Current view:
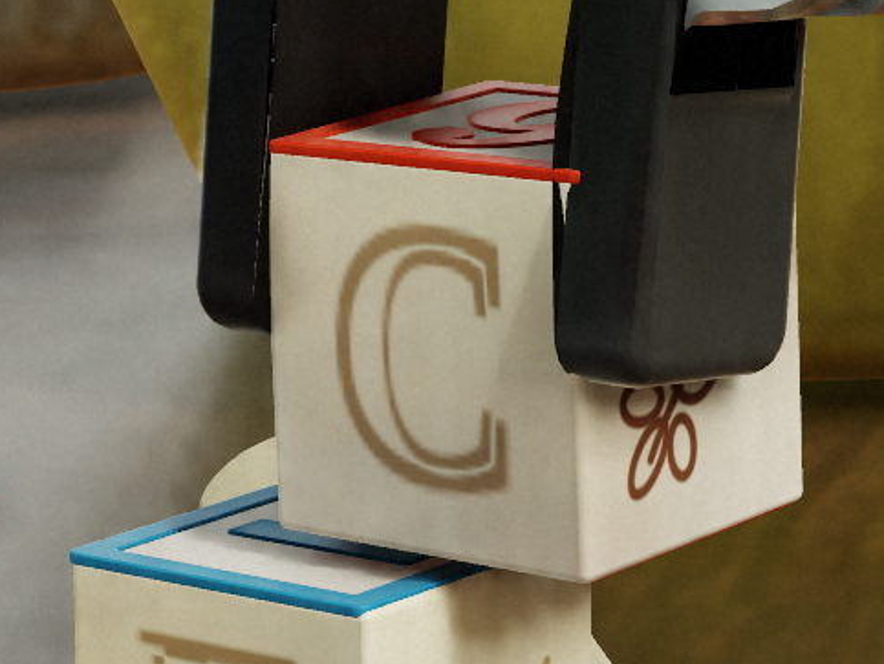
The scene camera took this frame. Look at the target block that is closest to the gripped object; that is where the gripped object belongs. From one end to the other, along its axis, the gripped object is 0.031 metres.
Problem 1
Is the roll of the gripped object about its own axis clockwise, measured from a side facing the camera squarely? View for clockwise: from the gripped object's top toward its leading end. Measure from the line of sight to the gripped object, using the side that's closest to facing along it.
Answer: Yes
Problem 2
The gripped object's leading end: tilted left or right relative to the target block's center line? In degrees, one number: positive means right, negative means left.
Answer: 0
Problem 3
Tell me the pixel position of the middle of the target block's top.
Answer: x=328, y=538
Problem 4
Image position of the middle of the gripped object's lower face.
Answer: x=541, y=515
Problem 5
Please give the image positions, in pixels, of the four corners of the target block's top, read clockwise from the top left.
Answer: x=62, y=550, x=290, y=472, x=593, y=526, x=370, y=610
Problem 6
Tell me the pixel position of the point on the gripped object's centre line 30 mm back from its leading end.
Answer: x=538, y=129
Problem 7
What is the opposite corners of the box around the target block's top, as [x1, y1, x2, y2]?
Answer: [62, 472, 593, 610]
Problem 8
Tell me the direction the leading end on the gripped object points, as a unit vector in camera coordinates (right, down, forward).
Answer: [0.03, 0.97, 0.23]
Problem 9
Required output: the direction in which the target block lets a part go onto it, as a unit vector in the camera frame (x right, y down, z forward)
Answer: [0.03, 0.97, 0.23]
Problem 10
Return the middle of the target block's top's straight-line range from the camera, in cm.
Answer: 44.9 cm
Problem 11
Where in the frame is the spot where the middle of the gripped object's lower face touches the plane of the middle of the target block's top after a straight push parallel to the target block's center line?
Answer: x=542, y=537
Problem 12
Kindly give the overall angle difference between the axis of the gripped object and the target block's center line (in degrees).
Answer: 0°
